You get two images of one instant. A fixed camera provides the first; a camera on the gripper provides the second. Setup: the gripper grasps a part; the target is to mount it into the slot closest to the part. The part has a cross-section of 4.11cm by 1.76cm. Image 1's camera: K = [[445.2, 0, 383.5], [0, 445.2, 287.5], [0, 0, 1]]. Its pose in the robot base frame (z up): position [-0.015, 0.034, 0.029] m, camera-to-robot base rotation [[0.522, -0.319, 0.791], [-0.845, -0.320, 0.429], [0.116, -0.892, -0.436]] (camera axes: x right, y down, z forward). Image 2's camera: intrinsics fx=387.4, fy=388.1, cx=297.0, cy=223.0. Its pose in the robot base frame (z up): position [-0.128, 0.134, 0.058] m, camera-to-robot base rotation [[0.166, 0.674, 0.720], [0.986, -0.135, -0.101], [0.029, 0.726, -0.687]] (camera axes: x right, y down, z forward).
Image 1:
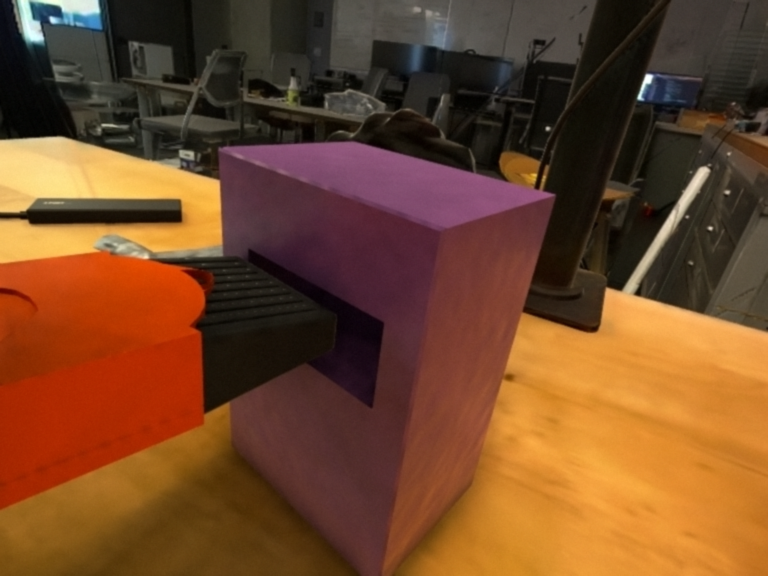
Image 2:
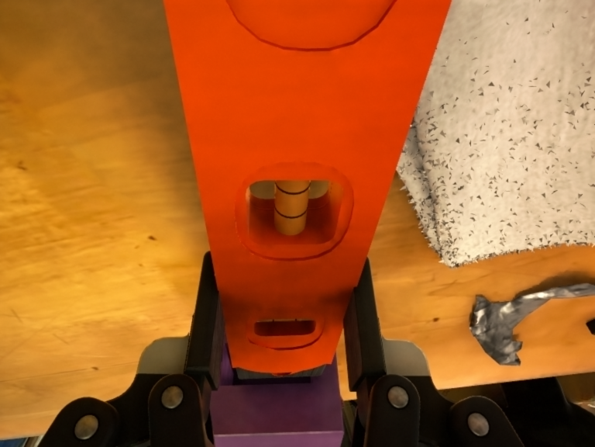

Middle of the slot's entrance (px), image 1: (305, 322)
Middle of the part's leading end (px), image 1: (282, 297)
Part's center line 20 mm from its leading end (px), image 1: (197, 317)
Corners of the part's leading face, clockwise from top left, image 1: (238, 253), (340, 313), (336, 350), (238, 284)
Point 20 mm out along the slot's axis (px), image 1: (226, 354)
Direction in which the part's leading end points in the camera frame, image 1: [0.69, -0.19, 0.70]
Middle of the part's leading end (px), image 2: (279, 369)
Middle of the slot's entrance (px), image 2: (267, 362)
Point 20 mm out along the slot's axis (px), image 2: (264, 343)
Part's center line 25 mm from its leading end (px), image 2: (281, 348)
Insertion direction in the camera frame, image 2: [0.01, 0.69, 0.73]
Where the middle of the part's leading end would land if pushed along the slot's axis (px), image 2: (280, 370)
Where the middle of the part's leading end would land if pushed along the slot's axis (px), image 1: (288, 295)
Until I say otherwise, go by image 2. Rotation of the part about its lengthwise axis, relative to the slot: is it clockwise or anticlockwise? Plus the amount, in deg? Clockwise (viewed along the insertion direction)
2° anticlockwise
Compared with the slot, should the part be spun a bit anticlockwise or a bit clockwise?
clockwise
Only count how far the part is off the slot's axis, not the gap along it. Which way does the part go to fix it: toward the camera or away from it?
Away from the camera, 5.2 mm.
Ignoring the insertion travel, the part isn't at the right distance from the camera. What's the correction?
Move it farther from the camera.
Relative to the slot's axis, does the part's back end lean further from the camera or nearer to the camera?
Nearer
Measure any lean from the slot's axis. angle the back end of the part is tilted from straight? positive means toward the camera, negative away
+3°
